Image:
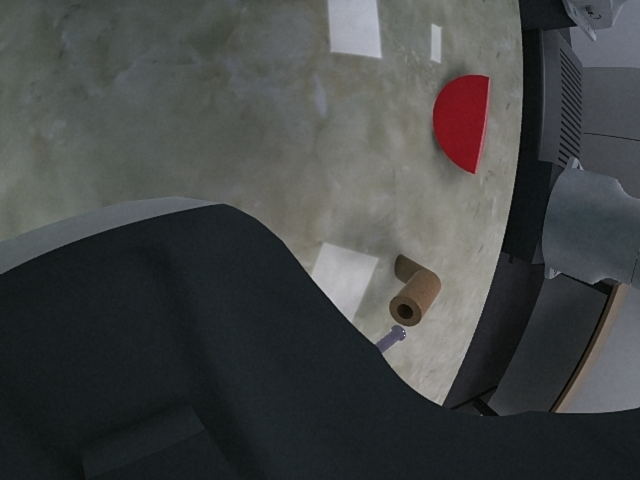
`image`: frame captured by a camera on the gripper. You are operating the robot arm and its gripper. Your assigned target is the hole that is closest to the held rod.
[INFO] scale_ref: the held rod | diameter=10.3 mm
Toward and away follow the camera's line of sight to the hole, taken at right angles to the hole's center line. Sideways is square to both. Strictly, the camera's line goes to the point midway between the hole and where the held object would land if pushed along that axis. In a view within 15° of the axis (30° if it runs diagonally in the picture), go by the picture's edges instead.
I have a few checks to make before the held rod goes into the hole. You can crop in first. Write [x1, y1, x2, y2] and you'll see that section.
[340, 280, 440, 380]
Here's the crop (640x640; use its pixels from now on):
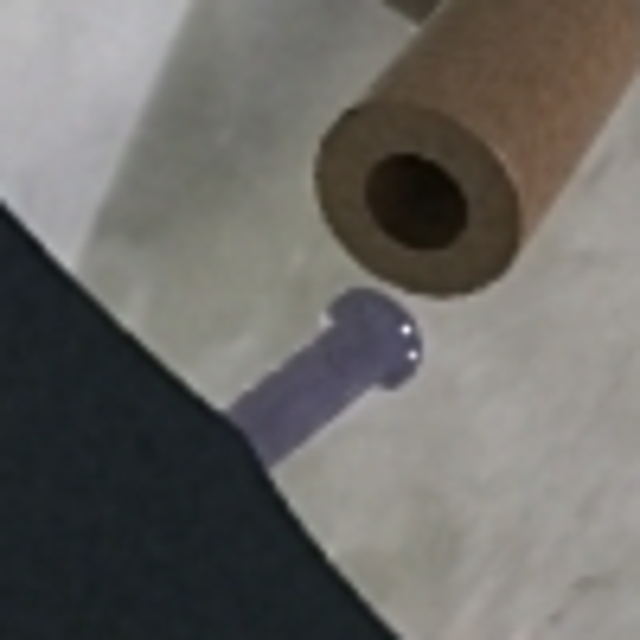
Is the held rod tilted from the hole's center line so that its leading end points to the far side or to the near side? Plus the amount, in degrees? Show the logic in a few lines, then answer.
Leading end at (383, 329)
10 mm back along its center line: (315, 384)
If it were straight, that would be at (333, 393)
The difference has a component of 5.0 px to the far side
At about 7.93 px/mm, that's 5.0 / 7.93 = 0.6 mm
Its rear end leans asin(0.6 / 10) = 3° that way, so its leading end points to the near side
Final answer: near side, 3°
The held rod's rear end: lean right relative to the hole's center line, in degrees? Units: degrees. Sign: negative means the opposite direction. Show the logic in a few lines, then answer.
Leading end at (383, 329)
10 mm back along its center line: (315, 384)
If it were straight, that would be at (333, 393)
The difference has a component of 19.2 px left
At about 11.31 px/mm, that's 19.2 / 11.31 = 1.7 mm
Its rear end leans asin(1.7 / 10) = 10° that way, so its leading end points right
Final answer: -10
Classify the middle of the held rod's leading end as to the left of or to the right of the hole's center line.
right
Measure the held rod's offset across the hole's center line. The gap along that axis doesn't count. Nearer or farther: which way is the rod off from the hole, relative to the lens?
Farther
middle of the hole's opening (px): (416, 203)
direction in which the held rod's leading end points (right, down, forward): [0.76, -0.27, 0.59]
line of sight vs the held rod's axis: 49°
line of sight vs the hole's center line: 41°
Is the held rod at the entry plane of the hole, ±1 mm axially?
no
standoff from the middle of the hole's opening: 13.7 mm
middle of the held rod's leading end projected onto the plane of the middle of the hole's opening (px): (444, 248)
